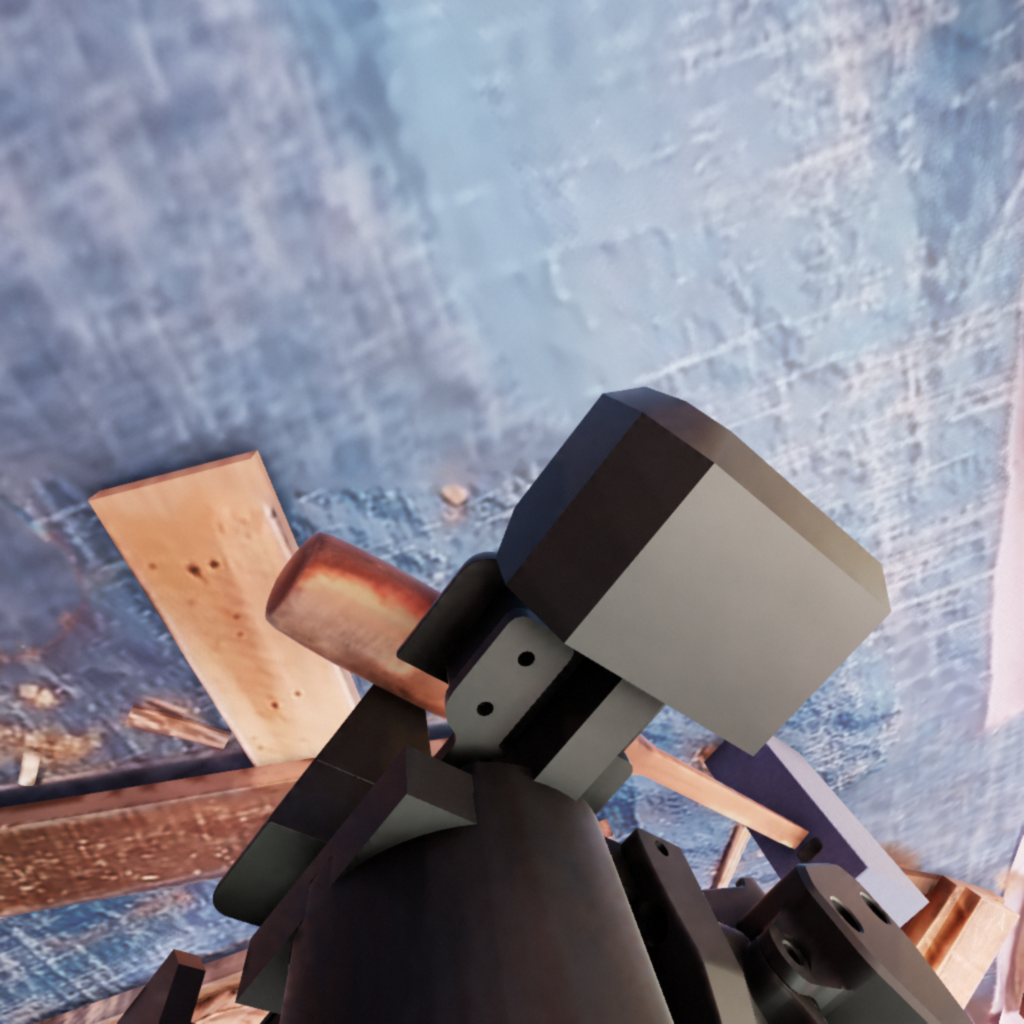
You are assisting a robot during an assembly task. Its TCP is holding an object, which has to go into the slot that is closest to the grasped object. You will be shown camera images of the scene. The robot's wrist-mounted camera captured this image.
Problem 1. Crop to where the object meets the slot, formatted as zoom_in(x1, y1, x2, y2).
zoom_in(730, 790, 830, 890)
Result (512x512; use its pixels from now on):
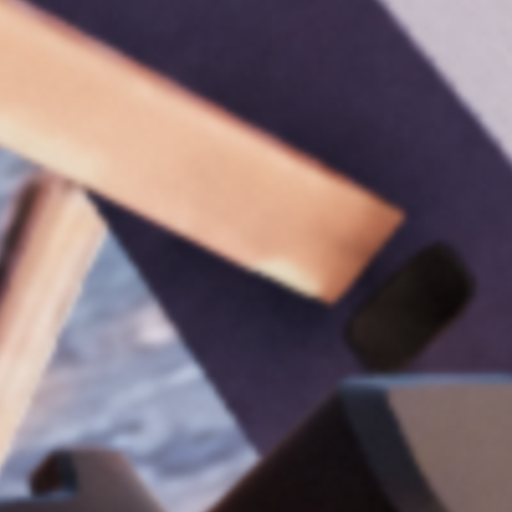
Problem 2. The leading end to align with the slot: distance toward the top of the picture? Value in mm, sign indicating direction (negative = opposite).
-2.2
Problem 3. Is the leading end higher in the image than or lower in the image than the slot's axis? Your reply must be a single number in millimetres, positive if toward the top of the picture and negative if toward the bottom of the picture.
+2.2
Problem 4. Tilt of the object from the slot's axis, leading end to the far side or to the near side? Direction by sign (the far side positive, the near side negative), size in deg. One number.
-1
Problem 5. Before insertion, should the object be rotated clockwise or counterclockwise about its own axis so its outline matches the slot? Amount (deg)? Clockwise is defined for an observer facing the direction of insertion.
clockwise, 6°
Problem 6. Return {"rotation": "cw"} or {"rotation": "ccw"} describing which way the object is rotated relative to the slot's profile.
{"rotation": "ccw"}
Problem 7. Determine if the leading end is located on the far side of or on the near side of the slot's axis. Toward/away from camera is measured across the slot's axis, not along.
far side
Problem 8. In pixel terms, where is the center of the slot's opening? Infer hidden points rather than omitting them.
[410, 310]
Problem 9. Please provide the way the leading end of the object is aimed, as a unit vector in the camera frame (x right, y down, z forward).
[0.77, 0.53, 0.37]
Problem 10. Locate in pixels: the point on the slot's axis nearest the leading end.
[393, 301]
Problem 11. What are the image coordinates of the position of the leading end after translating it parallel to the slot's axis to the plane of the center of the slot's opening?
[383, 266]
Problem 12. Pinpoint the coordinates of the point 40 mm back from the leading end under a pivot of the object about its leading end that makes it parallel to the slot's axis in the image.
[90, 105]
